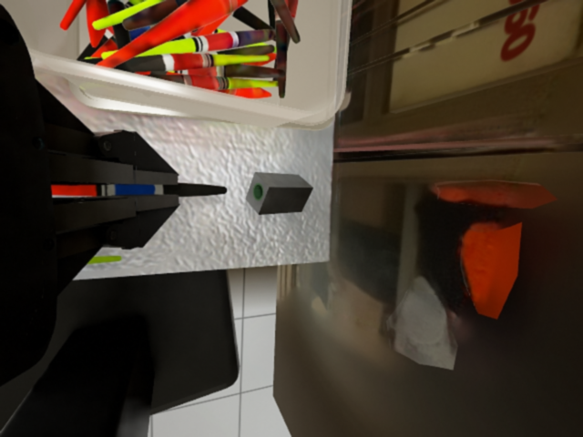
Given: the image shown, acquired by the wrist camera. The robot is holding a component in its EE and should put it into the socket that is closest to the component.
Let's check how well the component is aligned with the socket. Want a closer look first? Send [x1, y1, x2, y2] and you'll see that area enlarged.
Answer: [170, 120, 300, 250]
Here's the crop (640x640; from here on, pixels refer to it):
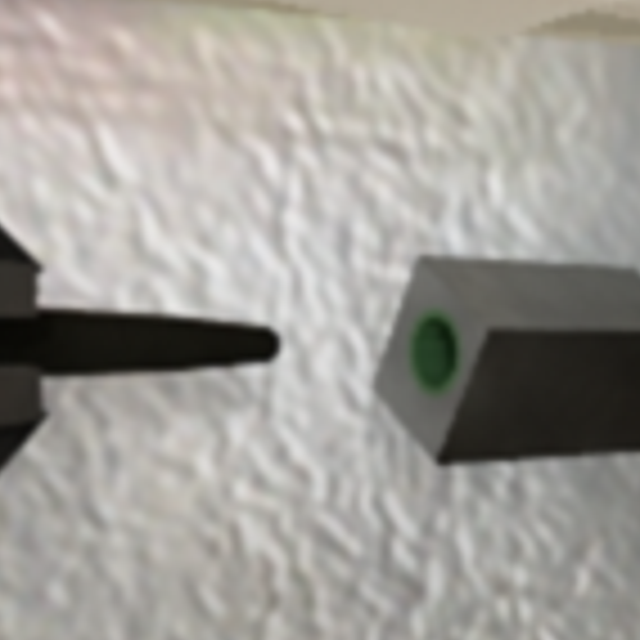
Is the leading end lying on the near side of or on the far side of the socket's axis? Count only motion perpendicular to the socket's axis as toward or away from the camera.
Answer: Far side
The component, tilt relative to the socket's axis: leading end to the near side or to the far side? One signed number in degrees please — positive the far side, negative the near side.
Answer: -3
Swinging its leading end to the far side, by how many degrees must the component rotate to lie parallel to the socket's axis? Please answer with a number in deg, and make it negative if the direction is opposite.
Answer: 3
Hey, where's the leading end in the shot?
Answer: (275, 344)
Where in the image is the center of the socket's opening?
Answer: (434, 352)
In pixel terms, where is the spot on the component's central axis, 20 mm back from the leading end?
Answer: (135, 343)
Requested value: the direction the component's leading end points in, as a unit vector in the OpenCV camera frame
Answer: [0.76, -0.06, 0.64]
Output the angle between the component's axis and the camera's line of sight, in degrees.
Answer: 63
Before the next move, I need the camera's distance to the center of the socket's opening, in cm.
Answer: 20.8 cm
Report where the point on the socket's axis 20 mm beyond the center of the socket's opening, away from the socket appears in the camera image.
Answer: (318, 352)
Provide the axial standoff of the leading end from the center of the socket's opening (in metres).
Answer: 0.024
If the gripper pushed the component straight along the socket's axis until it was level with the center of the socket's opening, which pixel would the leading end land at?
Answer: (418, 345)
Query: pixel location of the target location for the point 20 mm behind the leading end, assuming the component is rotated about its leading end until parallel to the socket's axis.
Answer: (138, 343)
